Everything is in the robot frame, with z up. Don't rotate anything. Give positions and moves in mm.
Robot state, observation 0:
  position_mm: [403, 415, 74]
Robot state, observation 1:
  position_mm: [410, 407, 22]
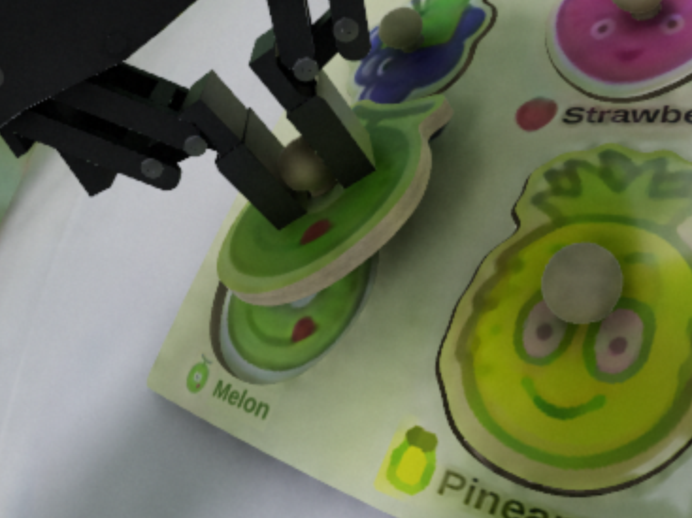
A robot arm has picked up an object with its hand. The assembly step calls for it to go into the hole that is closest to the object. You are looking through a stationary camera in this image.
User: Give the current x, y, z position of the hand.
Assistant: [410, 407, 22]
